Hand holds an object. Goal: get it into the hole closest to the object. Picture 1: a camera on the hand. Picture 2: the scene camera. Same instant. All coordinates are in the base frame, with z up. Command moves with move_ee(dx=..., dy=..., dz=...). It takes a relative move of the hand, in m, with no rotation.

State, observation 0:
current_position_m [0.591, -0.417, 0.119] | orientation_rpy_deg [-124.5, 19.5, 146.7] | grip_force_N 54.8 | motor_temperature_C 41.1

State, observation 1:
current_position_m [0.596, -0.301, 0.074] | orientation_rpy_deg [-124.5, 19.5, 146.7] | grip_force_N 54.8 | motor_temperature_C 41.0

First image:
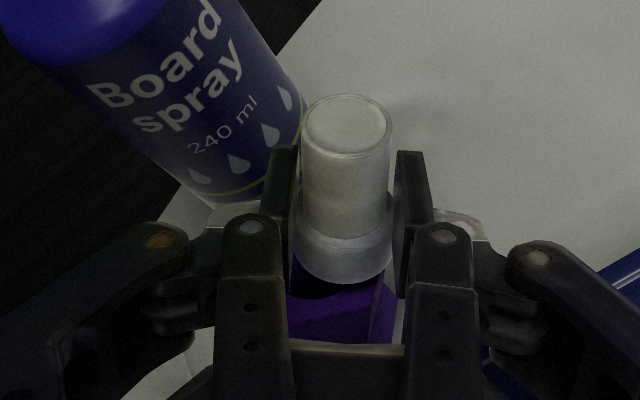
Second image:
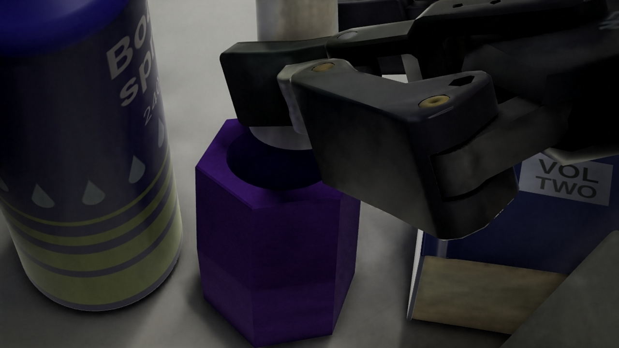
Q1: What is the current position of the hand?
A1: [0.596, -0.301, 0.074]
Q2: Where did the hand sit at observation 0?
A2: [0.591, -0.417, 0.119]
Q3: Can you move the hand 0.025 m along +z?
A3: move_ee(dx=0.000, dy=0.000, dz=0.025)
